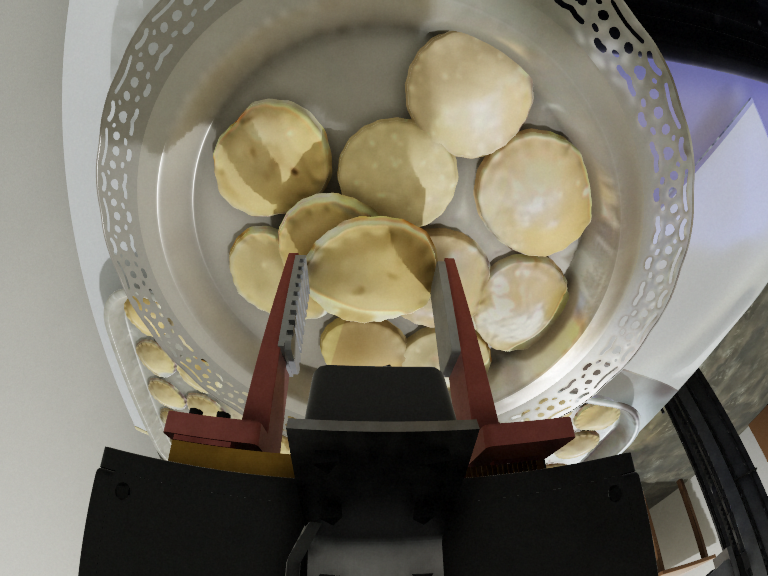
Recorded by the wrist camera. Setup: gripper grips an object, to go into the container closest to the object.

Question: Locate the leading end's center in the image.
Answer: (369, 273)

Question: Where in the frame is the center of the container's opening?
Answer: (370, 262)

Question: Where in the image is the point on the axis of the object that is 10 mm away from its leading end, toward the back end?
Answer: (369, 287)

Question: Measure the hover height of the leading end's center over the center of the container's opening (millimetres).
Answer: 6.7 mm

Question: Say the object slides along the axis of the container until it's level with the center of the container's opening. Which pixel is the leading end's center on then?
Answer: (371, 265)

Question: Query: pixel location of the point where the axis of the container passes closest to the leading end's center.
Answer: (368, 270)

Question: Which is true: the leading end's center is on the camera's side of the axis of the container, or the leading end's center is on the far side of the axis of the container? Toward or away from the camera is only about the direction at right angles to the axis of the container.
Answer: Far side

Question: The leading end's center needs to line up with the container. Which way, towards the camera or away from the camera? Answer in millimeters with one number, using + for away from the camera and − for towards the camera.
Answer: -1.4

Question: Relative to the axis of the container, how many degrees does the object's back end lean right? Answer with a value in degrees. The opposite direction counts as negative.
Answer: 7.6
